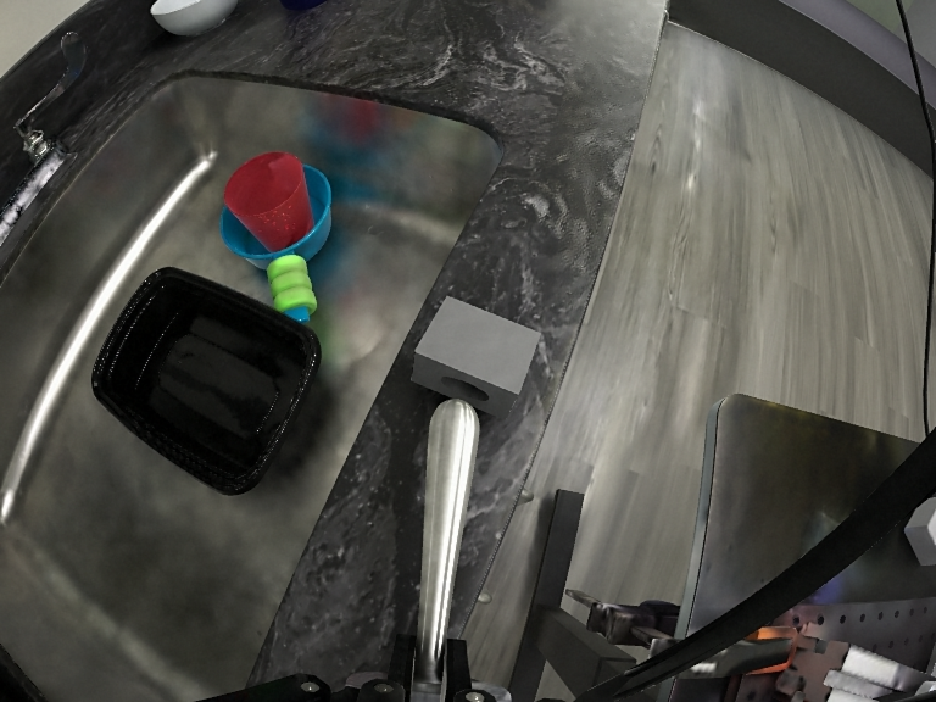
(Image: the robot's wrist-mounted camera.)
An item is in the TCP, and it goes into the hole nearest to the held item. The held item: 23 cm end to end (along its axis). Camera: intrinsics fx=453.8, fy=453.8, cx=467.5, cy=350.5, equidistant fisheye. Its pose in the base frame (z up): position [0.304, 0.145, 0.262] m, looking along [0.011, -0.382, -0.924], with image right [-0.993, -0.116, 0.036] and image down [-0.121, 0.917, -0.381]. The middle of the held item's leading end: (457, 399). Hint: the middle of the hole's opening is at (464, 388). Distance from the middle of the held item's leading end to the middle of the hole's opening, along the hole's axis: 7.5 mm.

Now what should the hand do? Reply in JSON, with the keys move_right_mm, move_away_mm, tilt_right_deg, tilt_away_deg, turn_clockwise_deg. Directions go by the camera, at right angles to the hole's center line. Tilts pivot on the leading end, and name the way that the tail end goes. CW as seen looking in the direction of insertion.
{"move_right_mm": 0.8, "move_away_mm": 2.1, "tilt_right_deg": -17, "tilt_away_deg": -5, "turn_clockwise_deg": 0}
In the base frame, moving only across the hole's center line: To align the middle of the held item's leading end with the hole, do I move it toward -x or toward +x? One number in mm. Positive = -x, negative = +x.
0.4
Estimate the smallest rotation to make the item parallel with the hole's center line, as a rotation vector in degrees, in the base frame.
[8, 3, -16]
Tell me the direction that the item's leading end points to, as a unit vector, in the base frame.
[0.02, -0.99, -0.15]
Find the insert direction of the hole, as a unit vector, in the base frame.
[-0.25, -0.93, -0.28]
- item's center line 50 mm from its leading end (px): (445, 517)
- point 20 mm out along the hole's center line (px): (447, 426)
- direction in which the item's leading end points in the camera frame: [0.09, -0.85, 0.52]
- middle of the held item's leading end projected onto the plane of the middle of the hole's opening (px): (464, 385)
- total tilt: 18 deg
